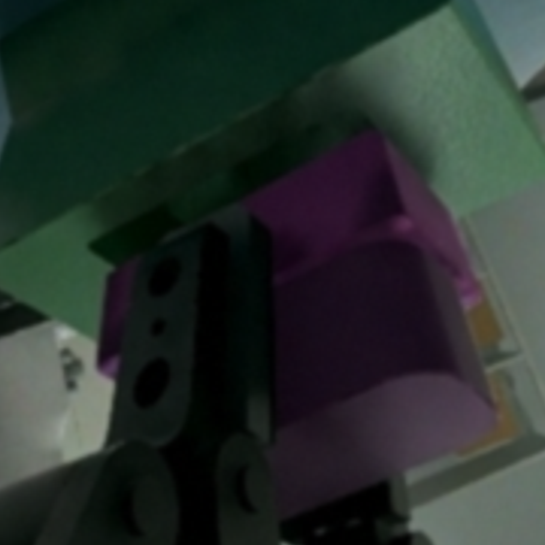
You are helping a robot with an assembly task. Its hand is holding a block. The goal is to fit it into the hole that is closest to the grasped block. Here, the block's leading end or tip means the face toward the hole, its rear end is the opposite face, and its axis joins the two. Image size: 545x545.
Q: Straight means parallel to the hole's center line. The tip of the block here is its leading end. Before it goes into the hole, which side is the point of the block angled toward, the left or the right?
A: It's angled toward the left.
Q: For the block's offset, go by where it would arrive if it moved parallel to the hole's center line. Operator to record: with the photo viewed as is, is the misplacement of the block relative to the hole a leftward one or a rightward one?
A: Rightward
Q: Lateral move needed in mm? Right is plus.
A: -3.4 mm
